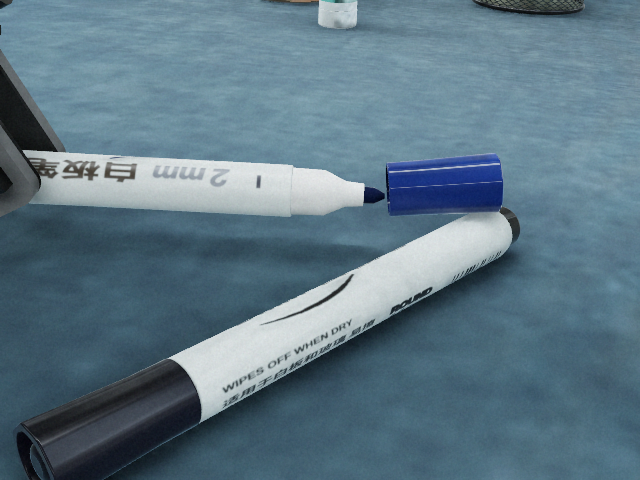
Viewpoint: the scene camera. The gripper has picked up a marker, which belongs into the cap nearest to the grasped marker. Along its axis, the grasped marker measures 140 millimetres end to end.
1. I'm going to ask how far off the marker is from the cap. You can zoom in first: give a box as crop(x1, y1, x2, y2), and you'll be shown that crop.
crop(270, 140, 420, 290)
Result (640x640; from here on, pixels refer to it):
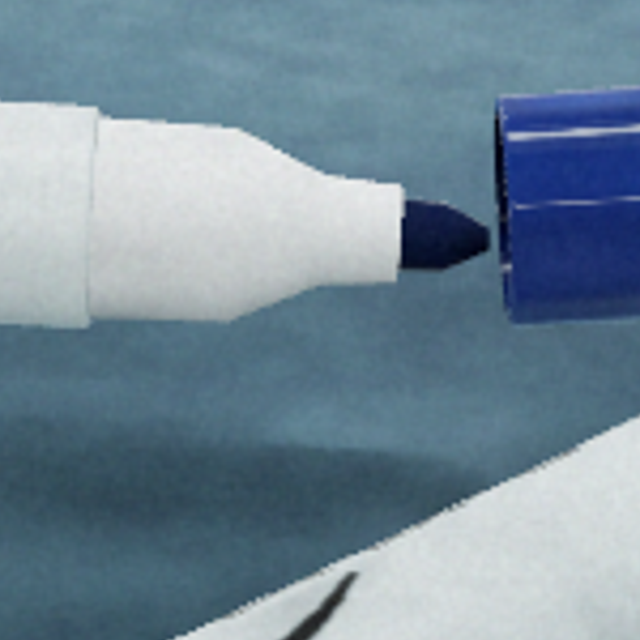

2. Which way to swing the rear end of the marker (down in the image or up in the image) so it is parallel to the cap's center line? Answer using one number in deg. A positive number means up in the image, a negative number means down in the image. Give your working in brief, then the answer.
Leading end at [488, 239]
20 mm back along its center line: [185, 223]
If it were straight, that would be at [186, 258]
The difference has a component of 35.7 px up in the image
At about 15.16 px/mm, that's 35.7 / 15.16 = 2.4 mm
Its rear end leans asin(2.4 / 20) = 7° that way, so its leading end points down in the image
=> -7

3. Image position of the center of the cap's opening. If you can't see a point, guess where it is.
[502, 212]

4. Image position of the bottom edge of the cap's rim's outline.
[508, 311]

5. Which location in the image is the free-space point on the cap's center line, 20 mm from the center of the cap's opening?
[198, 231]

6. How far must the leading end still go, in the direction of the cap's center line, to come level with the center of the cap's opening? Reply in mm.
1.0 mm

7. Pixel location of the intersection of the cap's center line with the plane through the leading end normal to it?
[488, 213]

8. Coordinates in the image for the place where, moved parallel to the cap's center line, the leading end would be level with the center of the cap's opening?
[503, 238]
